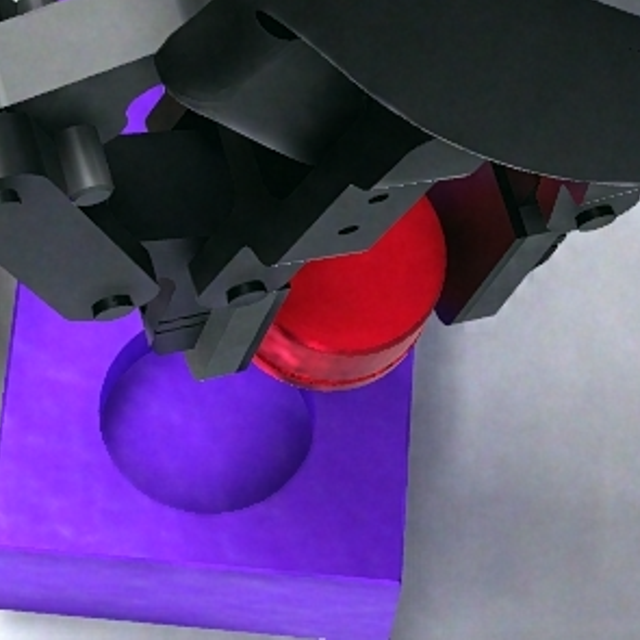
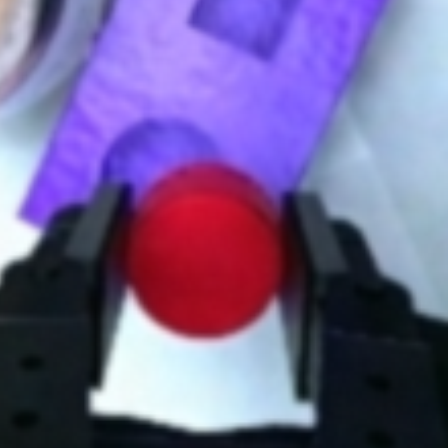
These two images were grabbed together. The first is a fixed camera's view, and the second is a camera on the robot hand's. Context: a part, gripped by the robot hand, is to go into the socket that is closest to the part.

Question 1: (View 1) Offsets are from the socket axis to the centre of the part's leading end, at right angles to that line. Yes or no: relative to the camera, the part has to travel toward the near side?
Yes
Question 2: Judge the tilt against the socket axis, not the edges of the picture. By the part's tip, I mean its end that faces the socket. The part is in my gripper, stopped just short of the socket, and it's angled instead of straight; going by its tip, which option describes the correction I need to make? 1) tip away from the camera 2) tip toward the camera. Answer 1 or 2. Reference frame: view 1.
2
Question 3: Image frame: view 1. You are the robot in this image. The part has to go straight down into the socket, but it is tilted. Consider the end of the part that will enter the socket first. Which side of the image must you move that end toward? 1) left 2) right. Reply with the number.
2
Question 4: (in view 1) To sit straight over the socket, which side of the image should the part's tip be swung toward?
Right
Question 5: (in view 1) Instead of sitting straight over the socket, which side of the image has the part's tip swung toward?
Left
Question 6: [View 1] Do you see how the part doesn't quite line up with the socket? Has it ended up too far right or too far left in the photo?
It's ended up too far right.
